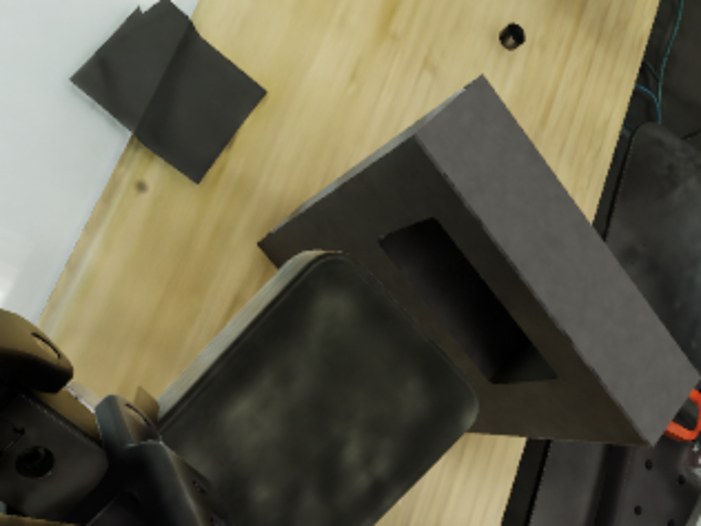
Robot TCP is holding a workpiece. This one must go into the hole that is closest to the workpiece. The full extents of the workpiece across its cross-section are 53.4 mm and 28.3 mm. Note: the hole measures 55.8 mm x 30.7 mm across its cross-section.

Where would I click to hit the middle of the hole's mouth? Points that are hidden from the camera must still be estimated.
(464, 307)
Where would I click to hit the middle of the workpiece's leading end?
(401, 315)
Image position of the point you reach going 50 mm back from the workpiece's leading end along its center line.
(250, 471)
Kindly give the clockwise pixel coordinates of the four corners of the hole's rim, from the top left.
(374, 239), (431, 213), (562, 381), (490, 384)
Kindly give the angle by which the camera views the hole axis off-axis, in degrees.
61°
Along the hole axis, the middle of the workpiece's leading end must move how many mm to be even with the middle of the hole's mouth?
23.3 mm
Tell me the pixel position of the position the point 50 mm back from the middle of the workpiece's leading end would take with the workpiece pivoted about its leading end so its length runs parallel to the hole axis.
(250, 471)
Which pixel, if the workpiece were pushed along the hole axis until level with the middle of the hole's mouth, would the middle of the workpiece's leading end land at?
(461, 253)
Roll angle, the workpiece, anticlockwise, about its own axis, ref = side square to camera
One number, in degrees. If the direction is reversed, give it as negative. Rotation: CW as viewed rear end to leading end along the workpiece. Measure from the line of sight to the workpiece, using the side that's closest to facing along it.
-15
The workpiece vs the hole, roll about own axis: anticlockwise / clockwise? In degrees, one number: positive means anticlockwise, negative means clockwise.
1
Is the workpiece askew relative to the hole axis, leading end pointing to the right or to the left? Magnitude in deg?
Right, 1°
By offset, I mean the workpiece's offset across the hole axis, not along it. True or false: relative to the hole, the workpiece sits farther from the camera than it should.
False
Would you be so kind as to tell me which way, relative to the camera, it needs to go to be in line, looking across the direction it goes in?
Away from the camera
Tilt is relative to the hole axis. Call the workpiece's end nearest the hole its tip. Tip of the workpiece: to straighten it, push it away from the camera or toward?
Away
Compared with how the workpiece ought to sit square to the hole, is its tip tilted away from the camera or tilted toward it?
Toward it
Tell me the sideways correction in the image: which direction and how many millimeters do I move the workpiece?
Right, 10.1 mm
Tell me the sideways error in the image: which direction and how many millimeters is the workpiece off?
Left, 10.1 mm
